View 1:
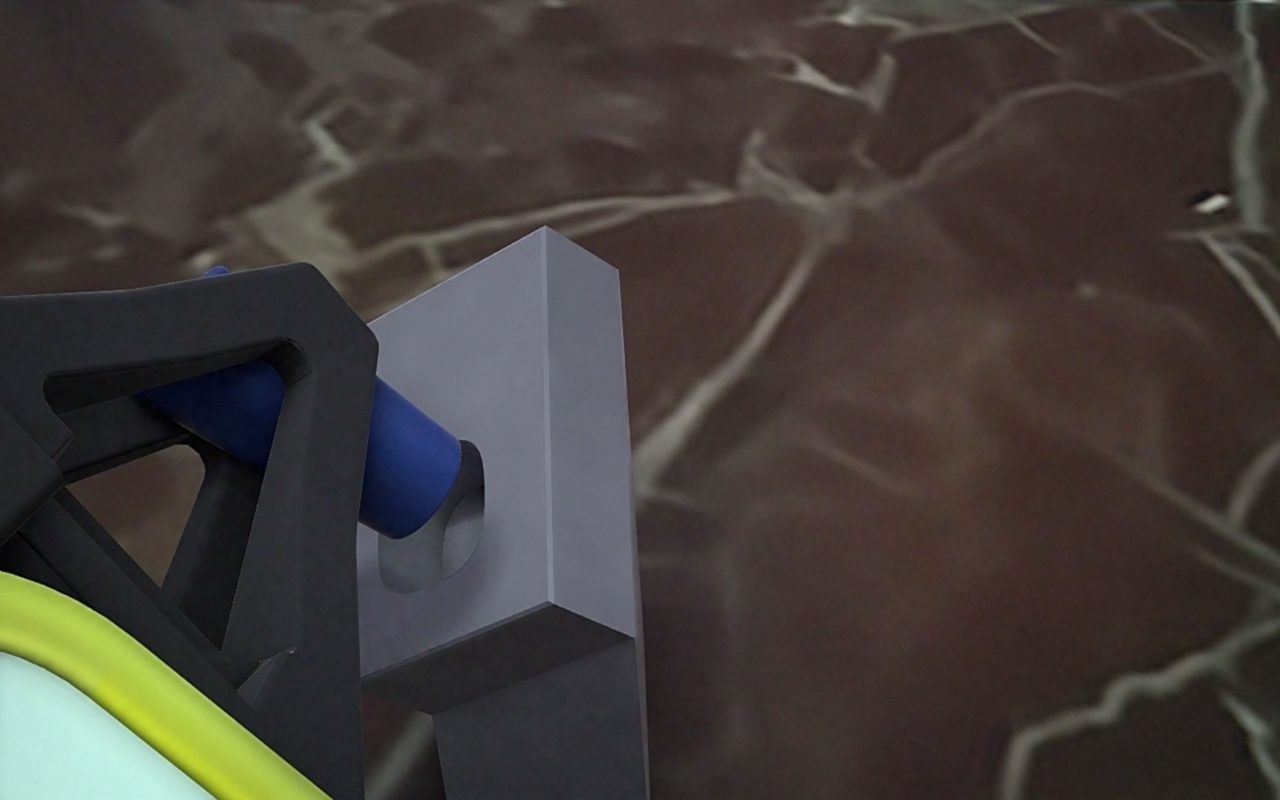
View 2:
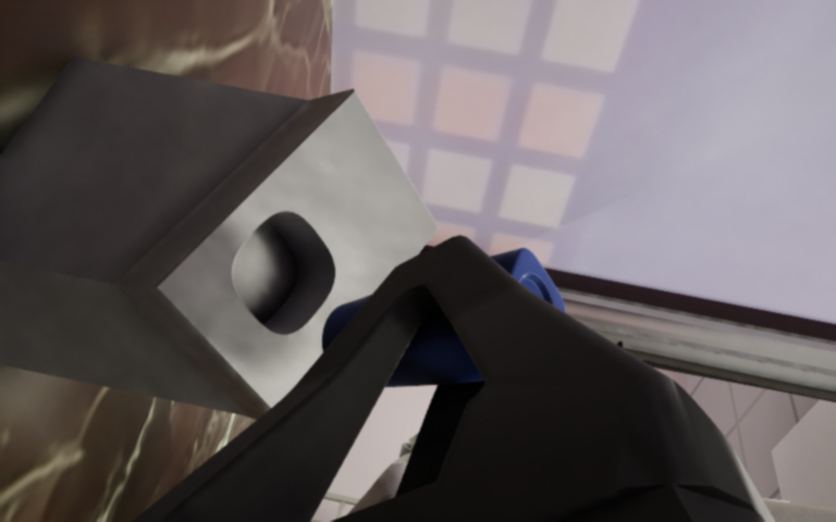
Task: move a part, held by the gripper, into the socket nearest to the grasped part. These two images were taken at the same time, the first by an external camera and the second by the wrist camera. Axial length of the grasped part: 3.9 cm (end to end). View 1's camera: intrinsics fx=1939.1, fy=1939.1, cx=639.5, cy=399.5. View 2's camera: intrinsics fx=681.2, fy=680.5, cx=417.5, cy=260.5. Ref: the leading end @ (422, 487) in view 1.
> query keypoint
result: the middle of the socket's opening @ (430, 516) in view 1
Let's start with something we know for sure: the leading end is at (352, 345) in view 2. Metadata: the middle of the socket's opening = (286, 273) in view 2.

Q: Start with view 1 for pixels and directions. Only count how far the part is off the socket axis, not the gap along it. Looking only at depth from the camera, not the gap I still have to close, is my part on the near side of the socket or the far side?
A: It's on the near side.

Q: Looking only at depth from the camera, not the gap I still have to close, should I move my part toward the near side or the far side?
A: Toward the far side.
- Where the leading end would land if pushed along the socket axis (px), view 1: (497, 521)
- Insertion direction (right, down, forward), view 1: [0.65, 0.36, 0.67]

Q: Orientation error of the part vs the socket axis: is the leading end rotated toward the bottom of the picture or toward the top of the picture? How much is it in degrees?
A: Down, 7 degrees
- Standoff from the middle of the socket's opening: 14.0 mm
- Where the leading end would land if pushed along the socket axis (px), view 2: (307, 339)
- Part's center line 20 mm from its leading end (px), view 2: (437, 328)
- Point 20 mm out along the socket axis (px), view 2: (353, 275)
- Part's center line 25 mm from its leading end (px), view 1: (269, 390)
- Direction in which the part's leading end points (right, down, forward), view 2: [-0.76, 0.22, 0.61]
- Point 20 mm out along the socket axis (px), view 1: (322, 469)

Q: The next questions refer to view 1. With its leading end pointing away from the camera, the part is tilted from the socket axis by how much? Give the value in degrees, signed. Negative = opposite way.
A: -12
